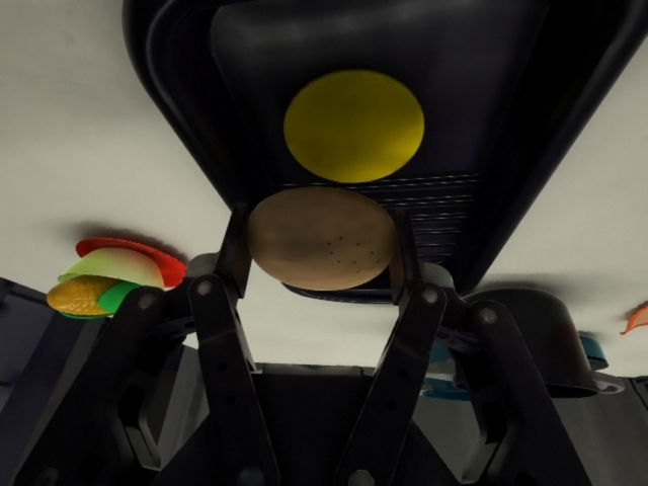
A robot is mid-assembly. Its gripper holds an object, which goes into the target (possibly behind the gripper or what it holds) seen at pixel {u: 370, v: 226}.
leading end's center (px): [321, 231]
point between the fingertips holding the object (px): [322, 208]
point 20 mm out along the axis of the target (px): [370, 259]
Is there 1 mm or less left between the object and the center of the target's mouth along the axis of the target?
no
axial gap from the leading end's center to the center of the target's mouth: 16.3 mm
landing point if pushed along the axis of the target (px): [324, 204]
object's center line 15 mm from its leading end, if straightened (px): [318, 259]
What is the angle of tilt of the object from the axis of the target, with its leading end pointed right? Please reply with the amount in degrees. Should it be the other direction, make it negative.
-2
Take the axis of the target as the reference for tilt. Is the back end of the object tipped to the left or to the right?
right
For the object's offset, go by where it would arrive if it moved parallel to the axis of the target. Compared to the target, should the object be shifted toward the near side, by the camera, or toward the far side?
Toward the far side, 18.6 mm.
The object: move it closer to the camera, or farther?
Farther
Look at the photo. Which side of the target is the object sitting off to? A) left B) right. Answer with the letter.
A
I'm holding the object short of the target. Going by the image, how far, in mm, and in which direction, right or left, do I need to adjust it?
24.5 mm, right
